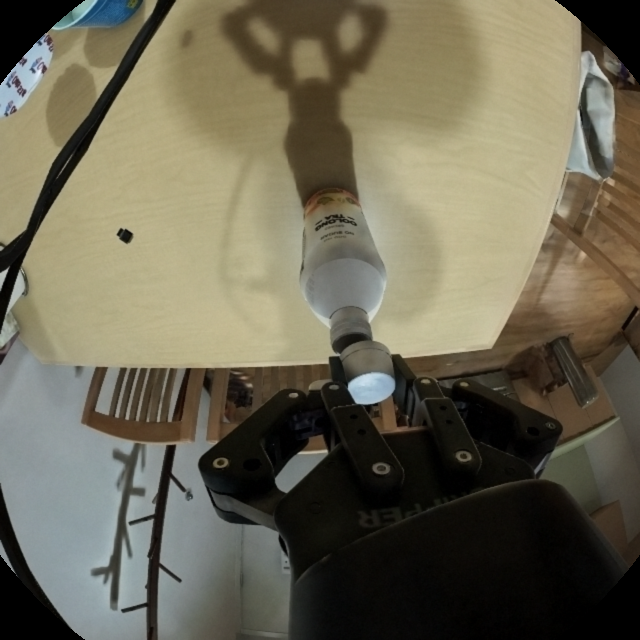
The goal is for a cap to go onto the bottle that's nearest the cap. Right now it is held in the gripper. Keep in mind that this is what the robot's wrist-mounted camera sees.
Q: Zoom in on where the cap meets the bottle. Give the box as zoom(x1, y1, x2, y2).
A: zoom(290, 300, 400, 410)
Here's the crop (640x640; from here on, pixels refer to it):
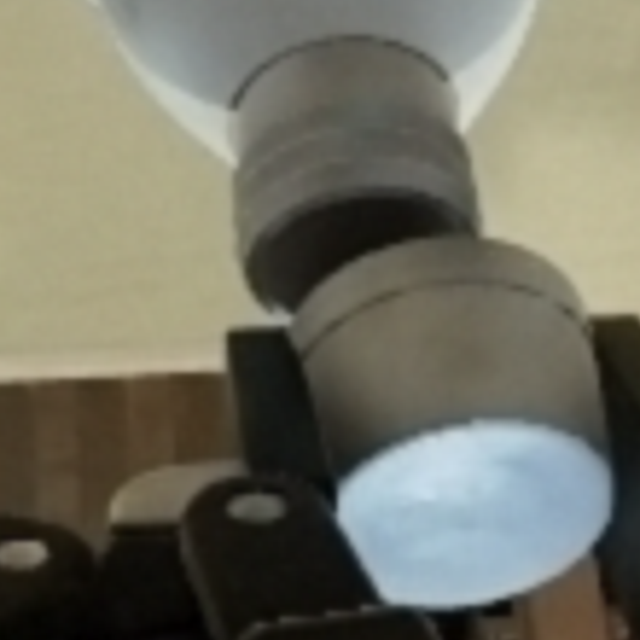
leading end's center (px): (434, 350)
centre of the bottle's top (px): (363, 264)
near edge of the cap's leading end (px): (419, 236)
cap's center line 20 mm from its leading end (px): (463, 497)
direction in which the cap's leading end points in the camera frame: [-0.02, -0.60, 0.80]
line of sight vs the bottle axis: 51°
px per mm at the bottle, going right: 9.5
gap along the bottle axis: 8 mm
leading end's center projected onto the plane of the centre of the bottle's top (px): (425, 291)
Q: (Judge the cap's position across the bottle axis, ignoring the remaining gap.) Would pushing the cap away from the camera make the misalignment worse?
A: Yes
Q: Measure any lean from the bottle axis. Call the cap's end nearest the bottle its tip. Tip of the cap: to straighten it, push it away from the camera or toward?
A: Toward
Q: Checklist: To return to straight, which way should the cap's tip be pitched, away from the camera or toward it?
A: The tip should be pitched 8° toward the camera.
